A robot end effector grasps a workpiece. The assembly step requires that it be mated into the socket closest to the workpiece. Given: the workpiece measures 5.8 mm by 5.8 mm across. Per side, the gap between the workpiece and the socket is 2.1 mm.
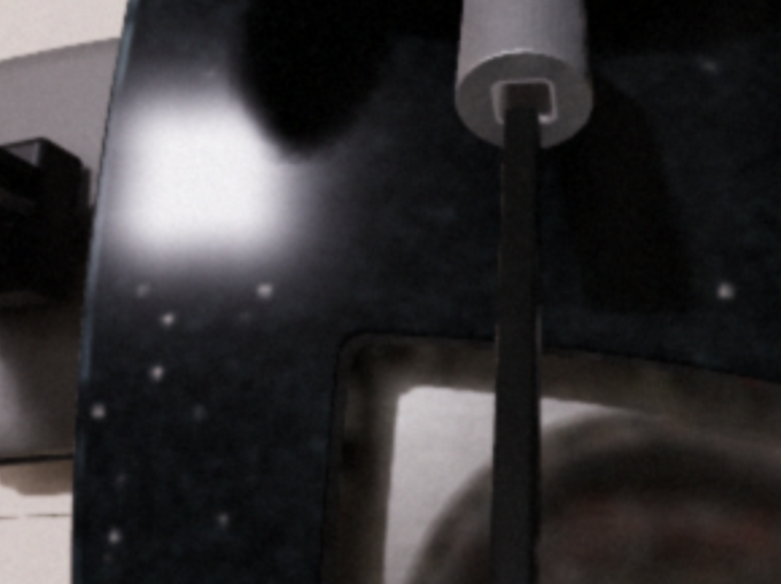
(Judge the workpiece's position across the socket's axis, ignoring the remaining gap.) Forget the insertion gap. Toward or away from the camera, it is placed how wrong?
Too much toward the camera
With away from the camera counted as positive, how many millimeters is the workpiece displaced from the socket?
-4.0 mm
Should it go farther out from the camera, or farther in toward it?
Farther out from the camera, 4.0 mm.
